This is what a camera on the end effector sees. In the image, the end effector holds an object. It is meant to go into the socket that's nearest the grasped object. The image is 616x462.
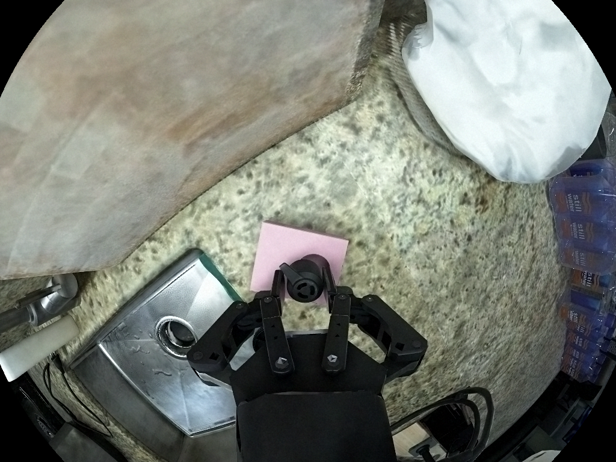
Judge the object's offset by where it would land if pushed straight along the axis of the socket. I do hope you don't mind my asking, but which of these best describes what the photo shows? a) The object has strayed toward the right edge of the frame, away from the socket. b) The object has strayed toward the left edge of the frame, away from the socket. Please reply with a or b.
b
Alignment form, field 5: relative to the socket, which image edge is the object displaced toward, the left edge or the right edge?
Left edge
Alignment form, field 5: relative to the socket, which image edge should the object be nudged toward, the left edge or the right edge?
Right edge
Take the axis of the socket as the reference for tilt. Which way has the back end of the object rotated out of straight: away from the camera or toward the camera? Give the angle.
Away from the camera, 8°
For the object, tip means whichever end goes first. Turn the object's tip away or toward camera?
away
